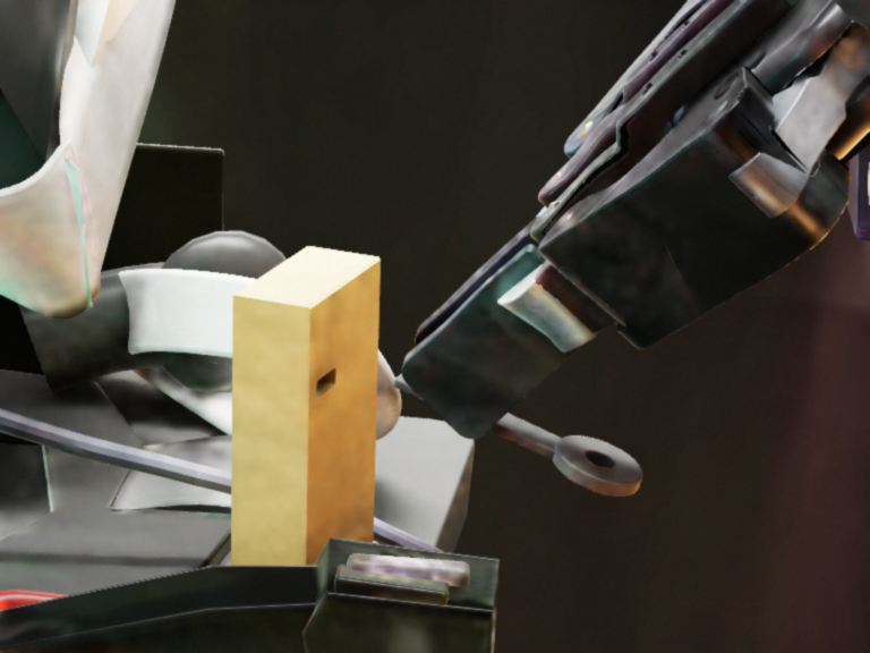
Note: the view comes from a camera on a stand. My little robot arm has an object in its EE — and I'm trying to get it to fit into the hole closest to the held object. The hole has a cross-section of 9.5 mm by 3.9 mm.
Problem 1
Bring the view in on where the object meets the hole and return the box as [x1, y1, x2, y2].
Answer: [270, 240, 570, 540]
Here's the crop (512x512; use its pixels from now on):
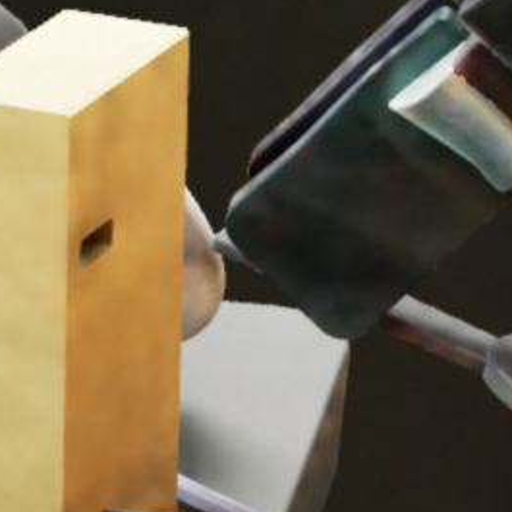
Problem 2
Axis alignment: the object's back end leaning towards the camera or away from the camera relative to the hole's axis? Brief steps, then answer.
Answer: If it were straight, the object would be seen about 69° from end-on
It's seen about 77° from end-on
Its back end leans 77 - 69 = 8° away from the camera, so its leading end points towards the camera
Answer: away
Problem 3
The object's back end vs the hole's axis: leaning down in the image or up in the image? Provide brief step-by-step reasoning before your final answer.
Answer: Leading end at (222, 232)
30 mm back along its center line: (452, 339)
If it were straight, that would be at (464, 274)
The difference has a component of 66.0 px down in the image
At about 8.73 px/mm, that's 66.0 / 8.73 = 7.6 mm
Its back end leans asin(7.6 / 30) = 15° that way, so its leading end points up in the image
Answer: down
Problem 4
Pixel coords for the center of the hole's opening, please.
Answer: (96, 244)
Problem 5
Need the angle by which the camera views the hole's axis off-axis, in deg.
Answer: 68
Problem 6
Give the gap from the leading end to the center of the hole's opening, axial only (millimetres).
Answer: 15.6
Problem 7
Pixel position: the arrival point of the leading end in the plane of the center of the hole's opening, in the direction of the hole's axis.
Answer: (101, 211)
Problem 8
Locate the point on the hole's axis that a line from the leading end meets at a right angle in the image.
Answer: (218, 265)
